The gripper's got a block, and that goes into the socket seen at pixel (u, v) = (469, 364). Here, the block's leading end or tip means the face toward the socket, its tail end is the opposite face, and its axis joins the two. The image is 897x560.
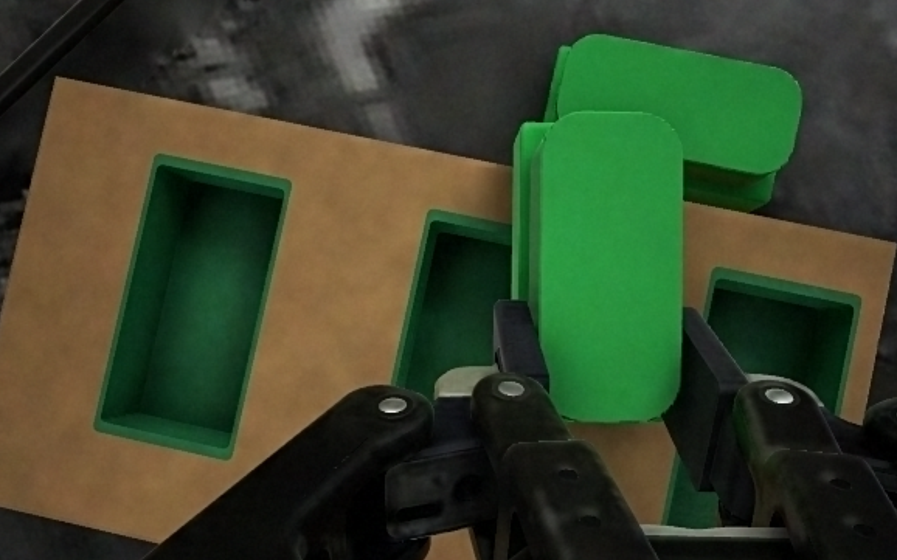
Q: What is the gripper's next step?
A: Swing the block's tail end 4° to the left, pivoting on its leading end. Turn it 11° clockwise, as seen from its tail end. Move the block 25.4 mm to the left and 20.5 mm toward the bottom of the picture. Then push it straight in.
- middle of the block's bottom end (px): (579, 276)
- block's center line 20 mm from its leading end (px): (595, 271)
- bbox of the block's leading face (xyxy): [509, 139, 647, 413]
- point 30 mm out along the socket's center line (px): (463, 369)
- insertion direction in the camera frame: [0.05, 0.05, 1.00]
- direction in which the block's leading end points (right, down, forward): [-0.03, 0.03, 1.00]
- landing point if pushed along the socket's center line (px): (577, 277)
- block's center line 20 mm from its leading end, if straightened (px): (588, 269)
